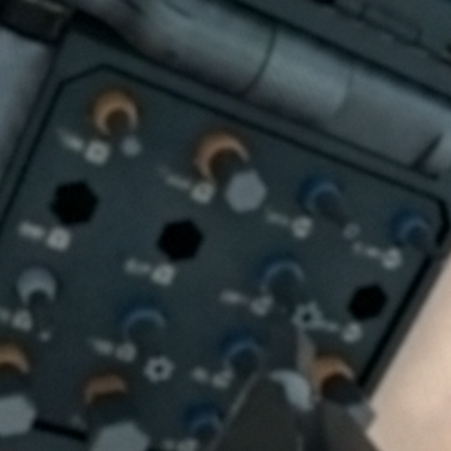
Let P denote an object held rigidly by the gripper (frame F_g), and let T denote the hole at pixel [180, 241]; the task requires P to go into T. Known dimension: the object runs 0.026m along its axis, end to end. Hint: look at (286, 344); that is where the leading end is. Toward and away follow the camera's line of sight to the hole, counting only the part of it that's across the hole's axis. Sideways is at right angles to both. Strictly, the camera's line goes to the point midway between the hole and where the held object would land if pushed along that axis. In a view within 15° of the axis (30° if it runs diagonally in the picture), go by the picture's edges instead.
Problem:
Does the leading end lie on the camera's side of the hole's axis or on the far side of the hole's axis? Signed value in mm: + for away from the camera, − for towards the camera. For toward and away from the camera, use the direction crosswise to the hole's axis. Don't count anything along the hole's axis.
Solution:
6
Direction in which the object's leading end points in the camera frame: [0.01, -0.36, 0.93]
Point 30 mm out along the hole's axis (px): (229, 337)
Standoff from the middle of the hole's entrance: 29 mm
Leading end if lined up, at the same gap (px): (227, 334)
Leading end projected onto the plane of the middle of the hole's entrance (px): (230, 252)
